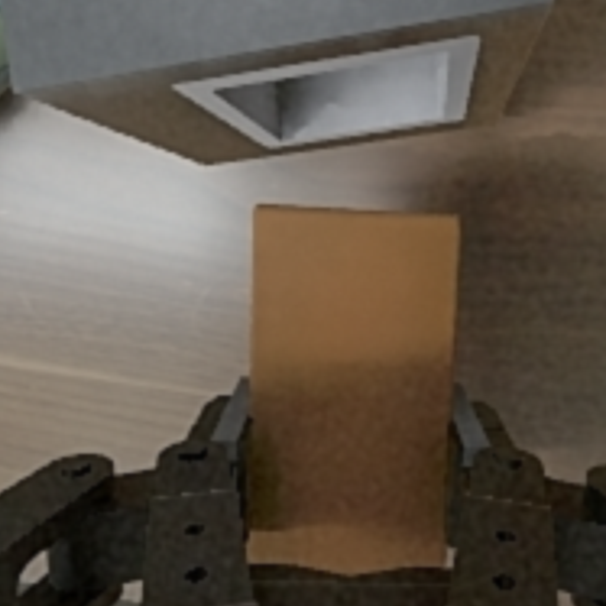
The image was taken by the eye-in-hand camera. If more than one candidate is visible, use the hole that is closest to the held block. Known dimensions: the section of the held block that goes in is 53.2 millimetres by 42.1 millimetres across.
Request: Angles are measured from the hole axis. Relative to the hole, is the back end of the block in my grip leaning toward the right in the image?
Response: No
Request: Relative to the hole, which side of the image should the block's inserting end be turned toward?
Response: Left
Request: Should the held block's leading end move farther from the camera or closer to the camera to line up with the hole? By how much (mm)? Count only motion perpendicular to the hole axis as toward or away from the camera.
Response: Unclear from this view: somewhere between 11.0 mm closer and 2.0 mm farther. A closer look or another angle would help.
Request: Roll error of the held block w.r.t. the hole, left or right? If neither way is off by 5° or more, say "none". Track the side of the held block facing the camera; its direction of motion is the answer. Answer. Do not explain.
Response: Right
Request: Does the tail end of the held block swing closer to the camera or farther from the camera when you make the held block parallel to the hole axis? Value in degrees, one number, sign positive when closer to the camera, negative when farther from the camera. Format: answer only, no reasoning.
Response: +1
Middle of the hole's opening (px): (346, 106)
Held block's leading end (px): (356, 216)
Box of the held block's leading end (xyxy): [252, 202, 463, 226]
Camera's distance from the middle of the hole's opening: 15.7 cm
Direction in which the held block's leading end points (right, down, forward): [0.06, -0.99, -0.08]
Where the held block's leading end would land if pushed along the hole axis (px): (344, 107)
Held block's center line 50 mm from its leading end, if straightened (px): (380, 421)
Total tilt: 10°
